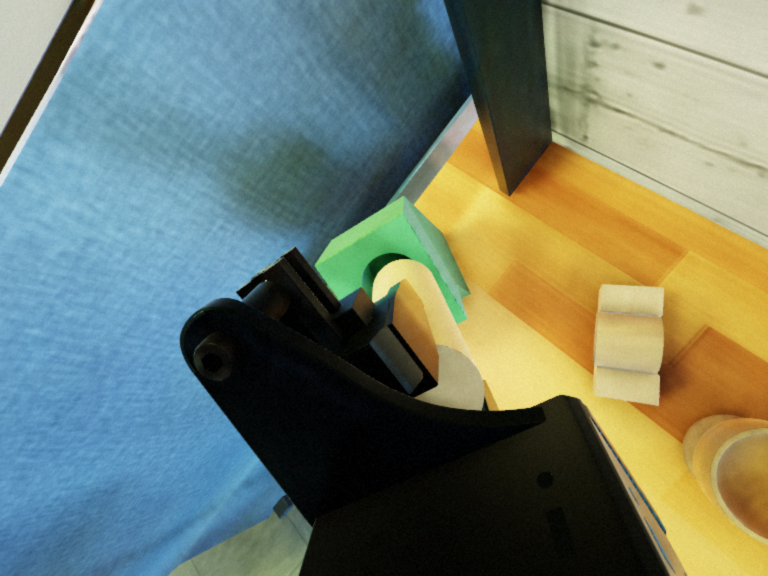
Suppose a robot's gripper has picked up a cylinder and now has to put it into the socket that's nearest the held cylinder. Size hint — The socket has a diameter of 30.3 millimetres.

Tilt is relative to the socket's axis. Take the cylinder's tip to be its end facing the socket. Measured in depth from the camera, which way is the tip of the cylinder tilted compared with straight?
Away from the camera

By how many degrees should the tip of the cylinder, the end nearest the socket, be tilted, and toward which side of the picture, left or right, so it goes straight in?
4° to the right

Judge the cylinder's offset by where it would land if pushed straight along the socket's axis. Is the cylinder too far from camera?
No

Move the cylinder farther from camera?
Yes

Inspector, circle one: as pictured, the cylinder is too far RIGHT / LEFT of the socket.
Right

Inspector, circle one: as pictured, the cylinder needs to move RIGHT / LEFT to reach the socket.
Left

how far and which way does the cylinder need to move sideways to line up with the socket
5.9 mm left
